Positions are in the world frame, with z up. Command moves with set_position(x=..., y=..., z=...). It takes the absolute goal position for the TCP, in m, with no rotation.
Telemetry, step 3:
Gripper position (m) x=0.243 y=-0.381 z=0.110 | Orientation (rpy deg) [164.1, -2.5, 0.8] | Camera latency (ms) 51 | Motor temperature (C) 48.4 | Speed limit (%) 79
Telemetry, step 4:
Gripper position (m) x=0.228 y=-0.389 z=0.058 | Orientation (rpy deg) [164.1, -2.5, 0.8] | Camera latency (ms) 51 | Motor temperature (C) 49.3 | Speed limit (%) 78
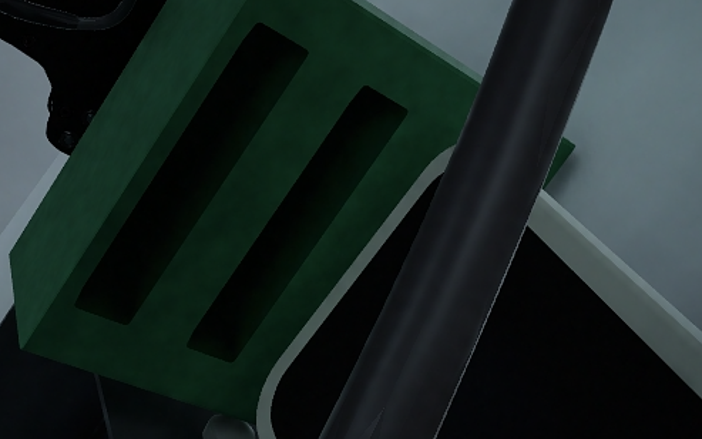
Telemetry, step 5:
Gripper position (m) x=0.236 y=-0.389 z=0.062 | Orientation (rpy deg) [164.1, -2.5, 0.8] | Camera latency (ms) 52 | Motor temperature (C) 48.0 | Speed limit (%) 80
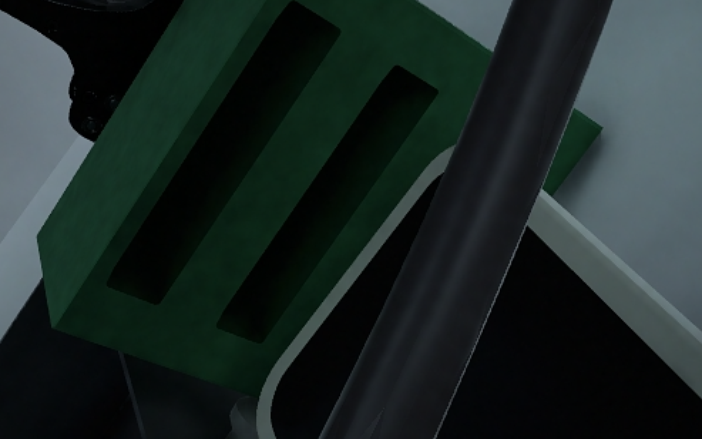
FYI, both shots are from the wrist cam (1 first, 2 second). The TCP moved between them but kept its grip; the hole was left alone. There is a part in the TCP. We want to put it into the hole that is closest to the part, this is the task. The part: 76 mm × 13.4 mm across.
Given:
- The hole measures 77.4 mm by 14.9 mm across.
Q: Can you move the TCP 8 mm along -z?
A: set_position(x=0.236, y=-0.389, z=0.054)
